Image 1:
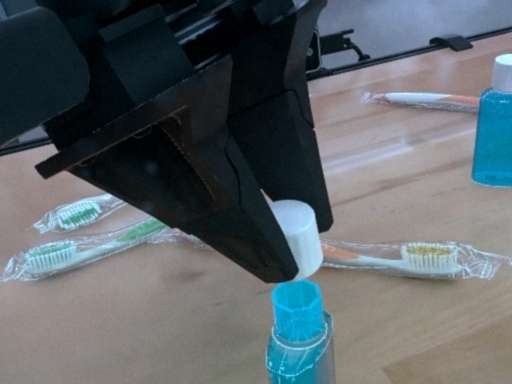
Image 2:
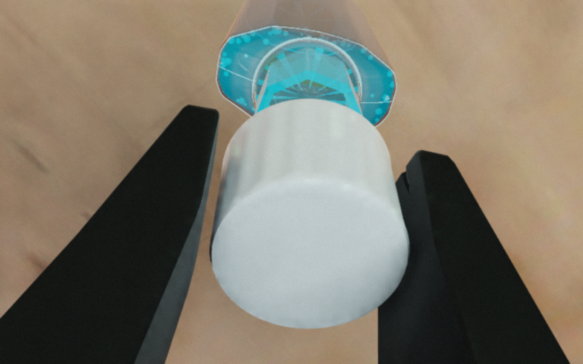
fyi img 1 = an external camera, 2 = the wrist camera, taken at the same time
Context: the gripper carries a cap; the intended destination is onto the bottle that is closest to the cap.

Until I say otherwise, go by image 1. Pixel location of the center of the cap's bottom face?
(289, 261)
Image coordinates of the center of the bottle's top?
(296, 294)
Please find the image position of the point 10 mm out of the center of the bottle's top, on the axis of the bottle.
(294, 272)
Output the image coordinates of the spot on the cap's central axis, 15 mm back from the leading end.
(282, 225)
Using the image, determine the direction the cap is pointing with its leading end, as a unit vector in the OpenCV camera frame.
[0.19, 0.85, 0.49]
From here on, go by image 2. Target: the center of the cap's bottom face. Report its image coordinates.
(306, 174)
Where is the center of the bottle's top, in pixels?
(308, 124)
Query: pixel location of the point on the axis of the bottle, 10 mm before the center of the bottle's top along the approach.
(309, 151)
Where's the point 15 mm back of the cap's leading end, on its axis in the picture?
(308, 243)
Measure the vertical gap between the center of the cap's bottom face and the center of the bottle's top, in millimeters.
14.0 mm
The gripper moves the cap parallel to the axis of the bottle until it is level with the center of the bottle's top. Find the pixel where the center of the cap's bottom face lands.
(305, 134)
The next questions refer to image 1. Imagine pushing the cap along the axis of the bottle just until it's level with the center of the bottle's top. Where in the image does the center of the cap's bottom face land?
(292, 293)
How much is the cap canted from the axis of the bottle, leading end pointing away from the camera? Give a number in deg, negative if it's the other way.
-1
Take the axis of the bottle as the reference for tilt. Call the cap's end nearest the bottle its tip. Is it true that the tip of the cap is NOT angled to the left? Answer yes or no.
yes
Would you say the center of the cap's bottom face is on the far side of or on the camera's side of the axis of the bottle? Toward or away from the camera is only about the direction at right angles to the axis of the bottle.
Far side
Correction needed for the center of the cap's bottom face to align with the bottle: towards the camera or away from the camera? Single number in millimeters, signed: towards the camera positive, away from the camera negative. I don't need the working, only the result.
+0.9
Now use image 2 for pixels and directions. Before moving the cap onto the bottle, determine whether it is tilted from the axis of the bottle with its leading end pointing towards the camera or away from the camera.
Towards
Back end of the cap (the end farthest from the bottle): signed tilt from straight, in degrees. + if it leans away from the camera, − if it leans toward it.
5°
